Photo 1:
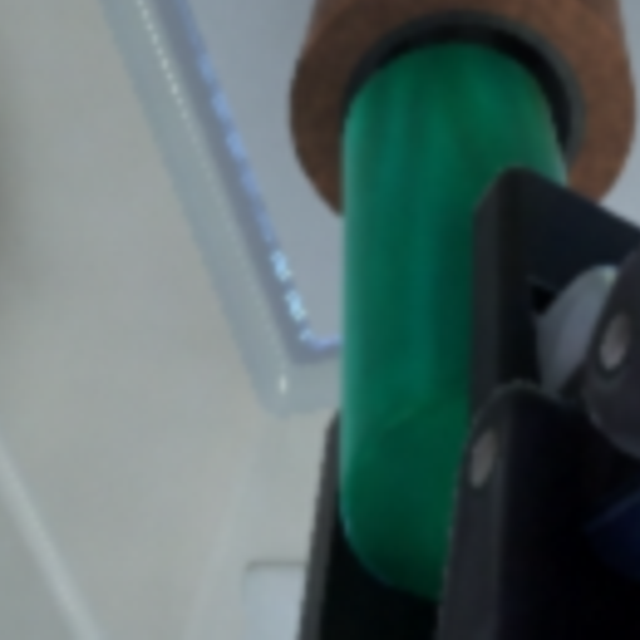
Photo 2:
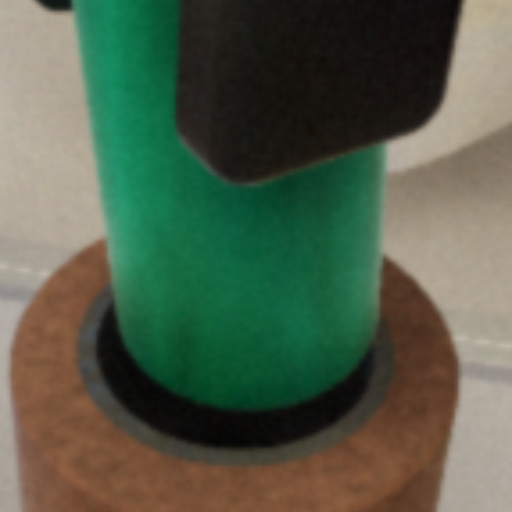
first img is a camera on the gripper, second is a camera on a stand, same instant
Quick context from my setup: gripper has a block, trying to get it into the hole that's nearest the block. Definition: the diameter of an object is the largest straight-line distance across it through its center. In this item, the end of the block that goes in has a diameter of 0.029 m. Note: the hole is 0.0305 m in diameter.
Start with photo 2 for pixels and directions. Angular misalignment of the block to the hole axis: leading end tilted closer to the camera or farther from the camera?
farther

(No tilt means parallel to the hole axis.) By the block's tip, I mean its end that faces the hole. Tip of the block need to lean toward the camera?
Yes

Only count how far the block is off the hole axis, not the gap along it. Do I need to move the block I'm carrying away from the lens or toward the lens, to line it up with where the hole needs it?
I need to move it toward the lens.

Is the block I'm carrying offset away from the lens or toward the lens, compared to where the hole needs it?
It's offset away from the lens.

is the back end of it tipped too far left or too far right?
left

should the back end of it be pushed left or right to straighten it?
right
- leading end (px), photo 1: [447, 130]
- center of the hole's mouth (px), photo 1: [463, 120]
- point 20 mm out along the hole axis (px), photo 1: [458, 210]
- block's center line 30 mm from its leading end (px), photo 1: [462, 281]
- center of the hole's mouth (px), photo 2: [236, 339]
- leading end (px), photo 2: [247, 308]
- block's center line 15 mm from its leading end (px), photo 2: [245, 204]
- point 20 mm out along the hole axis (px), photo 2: [244, 190]
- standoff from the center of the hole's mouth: 2.9 mm
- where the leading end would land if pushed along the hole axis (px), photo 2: [246, 328]
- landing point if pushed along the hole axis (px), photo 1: [448, 118]
